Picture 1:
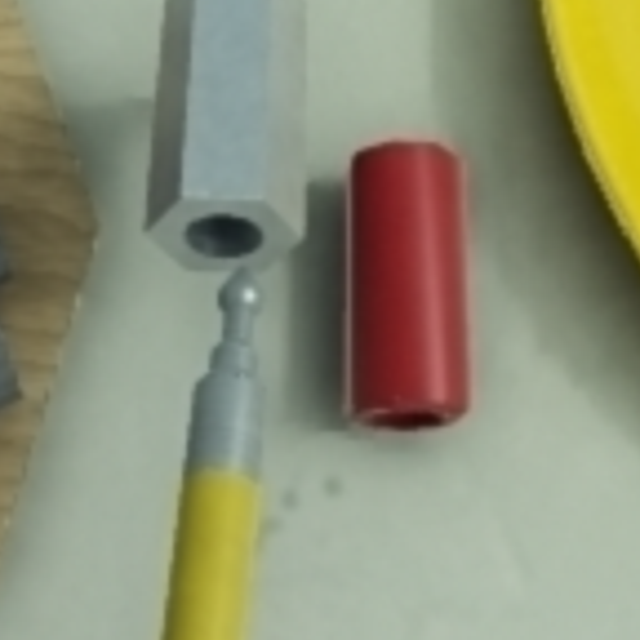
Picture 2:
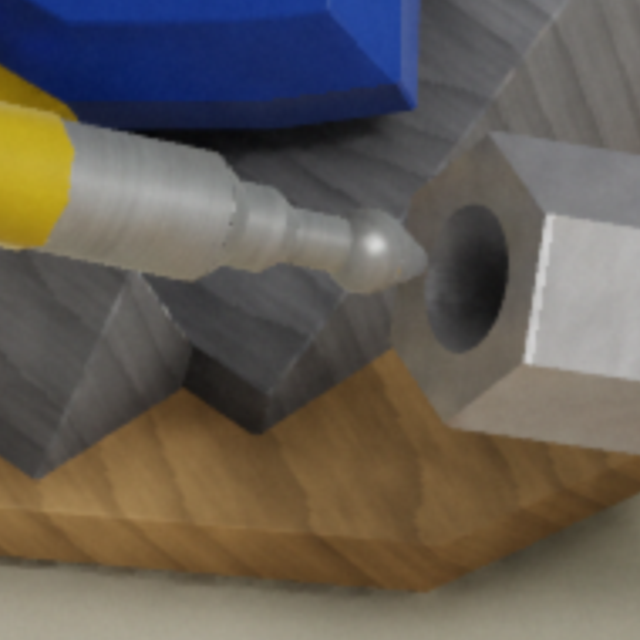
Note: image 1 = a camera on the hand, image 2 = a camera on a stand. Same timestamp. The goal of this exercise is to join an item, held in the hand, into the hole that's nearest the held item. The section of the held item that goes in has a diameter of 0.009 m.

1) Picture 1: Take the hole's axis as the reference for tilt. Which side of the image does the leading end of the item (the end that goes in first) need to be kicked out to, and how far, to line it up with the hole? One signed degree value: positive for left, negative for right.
3°

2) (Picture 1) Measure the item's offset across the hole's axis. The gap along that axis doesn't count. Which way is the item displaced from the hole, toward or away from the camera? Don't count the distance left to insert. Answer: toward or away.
toward

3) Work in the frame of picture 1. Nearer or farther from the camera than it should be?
nearer

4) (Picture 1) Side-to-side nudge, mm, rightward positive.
-2.9 mm

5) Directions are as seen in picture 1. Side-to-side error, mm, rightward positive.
2.9 mm

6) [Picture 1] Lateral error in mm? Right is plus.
2.9 mm
